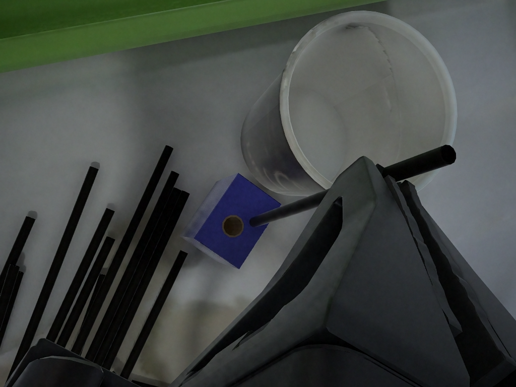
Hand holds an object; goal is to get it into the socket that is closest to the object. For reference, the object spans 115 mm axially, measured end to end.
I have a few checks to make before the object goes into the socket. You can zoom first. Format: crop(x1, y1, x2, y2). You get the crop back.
crop(200, 170, 300, 270)
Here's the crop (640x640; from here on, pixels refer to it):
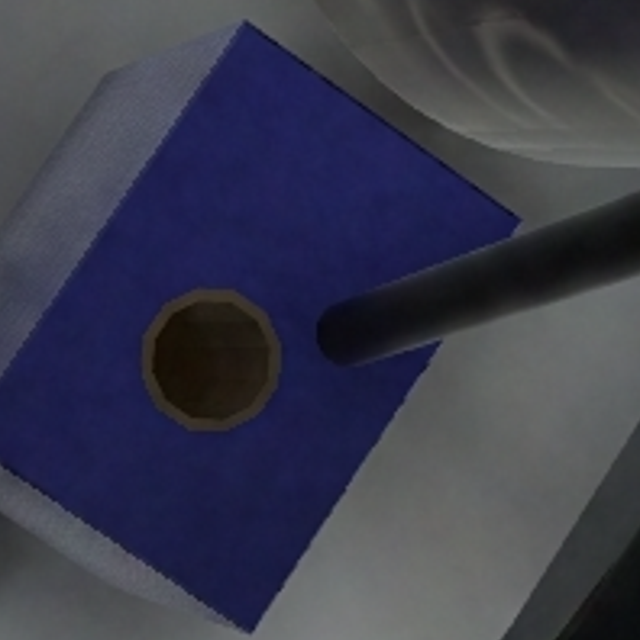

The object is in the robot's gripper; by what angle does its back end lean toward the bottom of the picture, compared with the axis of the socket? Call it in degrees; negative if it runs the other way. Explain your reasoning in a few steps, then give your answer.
Leading end at (347, 334)
30 mm back along its center line: (537, 268)
If it were straight, that would be at (491, 333)
The difference has a component of 65.0 px toward the top of the picture
At about 18.08 px/mm, that's 65.0 / 18.08 = 3.6 mm
Its back end leans asin(3.6 / 30) = 7° that way, so its leading end points toward the bottom of the picture
Answer: -7

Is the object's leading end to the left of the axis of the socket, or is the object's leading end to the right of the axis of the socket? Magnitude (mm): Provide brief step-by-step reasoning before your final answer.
Leading end at (347, 334), socket at (211, 359)
Gap along the axis ≈ 2.4 mm
Pushed straight in, it lands at (337, 334)
Its miss has a component of 125.9 px to the right
Scale that way ≈ 15.24 px/mm
Offset = 125.9 / 15.24 = 8.3 mm
Answer: Right, 8.3 mm

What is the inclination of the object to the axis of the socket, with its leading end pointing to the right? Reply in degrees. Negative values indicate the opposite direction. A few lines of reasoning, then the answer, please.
Leading end at (347, 334)
30 mm back along its center line: (537, 268)
If it were straight, that would be at (491, 333)
The difference has a component of 48.1 px to the right
At about 17.28 px/mm, that's 48.1 / 17.28 = 2.8 mm
Its back end leans asin(2.8 / 30) = 5° that way, so its leading end points to the left
Answer: -5

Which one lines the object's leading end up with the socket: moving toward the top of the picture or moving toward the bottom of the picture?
Down

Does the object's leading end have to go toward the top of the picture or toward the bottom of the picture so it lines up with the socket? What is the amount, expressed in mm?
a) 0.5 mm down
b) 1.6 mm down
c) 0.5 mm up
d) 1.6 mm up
b

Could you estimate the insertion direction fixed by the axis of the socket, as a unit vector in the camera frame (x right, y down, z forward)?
[-0.27, 0.05, 0.96]

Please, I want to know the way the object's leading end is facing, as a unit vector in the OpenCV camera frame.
[-0.36, 0.17, 0.92]

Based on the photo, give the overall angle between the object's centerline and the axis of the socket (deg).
9°
